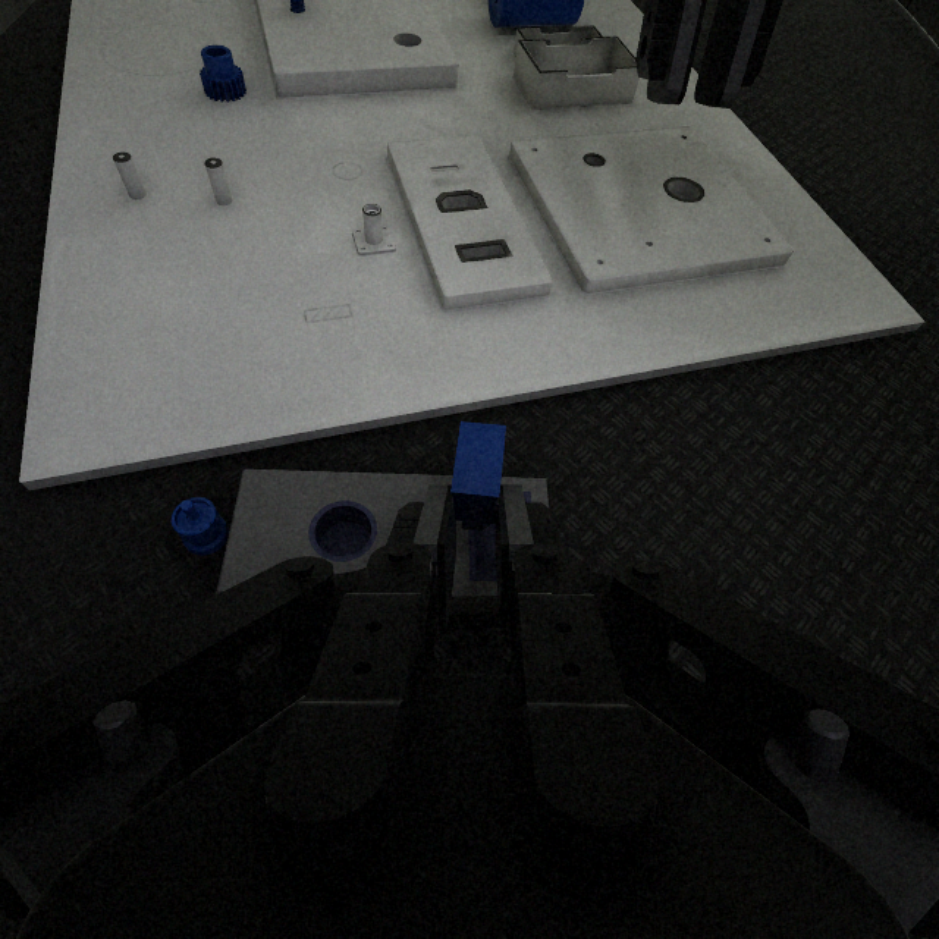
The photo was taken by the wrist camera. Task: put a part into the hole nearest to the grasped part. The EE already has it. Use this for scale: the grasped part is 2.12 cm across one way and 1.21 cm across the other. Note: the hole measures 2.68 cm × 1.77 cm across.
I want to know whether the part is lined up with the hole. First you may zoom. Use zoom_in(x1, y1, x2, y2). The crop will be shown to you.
zoom_in(400, 480, 590, 670)
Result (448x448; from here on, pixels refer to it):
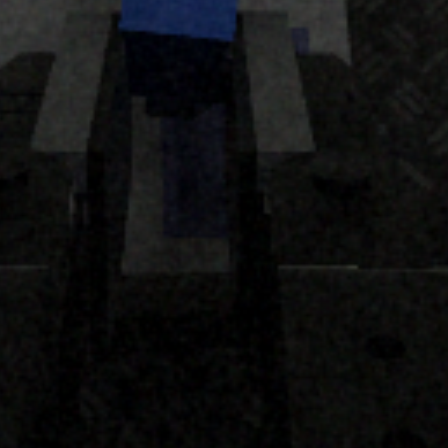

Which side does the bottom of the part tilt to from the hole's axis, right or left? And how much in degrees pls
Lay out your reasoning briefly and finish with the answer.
Bottom at (184, 56)
10 mm back along its center line: (185, 20)
If it were straight, that would be at (192, 17)
The difference has a component of 6.6 px left
At about 8.47 px/mm, that's 6.6 / 8.47 = 0.8 mm
Its top leans asin(0.8 / 10) = 5° that way, so its bottom points right
Final answer: 5° right

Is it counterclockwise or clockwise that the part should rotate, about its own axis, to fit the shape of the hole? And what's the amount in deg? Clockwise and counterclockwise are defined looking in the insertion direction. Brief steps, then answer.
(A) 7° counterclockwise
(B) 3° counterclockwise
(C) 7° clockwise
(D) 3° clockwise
Across its bottom, its midline runs from (152, 53) to (216, 60)
Matched to the hole, that would run from (152, 57) to (216, 56)
So it's rolled about 7° clockwise
Final answer: A

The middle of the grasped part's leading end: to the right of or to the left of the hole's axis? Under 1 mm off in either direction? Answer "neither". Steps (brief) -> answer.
Bottom at (184, 56), hole at (238, 127)
Gap along the axis ≈ 20.0 mm
Pushed straight in, it lands at (170, 125)
Its miss has a component of 66.8 px left
Scale that way ≈ 7.34 px/mm
Offset = 66.8 / 7.34 = 9.1 mm
Final answer: Left

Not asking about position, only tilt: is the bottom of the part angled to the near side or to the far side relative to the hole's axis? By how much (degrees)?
4° to the far side

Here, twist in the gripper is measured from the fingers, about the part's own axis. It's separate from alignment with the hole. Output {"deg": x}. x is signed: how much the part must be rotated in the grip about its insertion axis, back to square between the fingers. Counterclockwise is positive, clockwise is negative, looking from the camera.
{"deg": 6}
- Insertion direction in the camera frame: [-0.08, 0.52, 0.85]
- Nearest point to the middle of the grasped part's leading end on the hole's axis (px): (259, 59)
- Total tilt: 6°
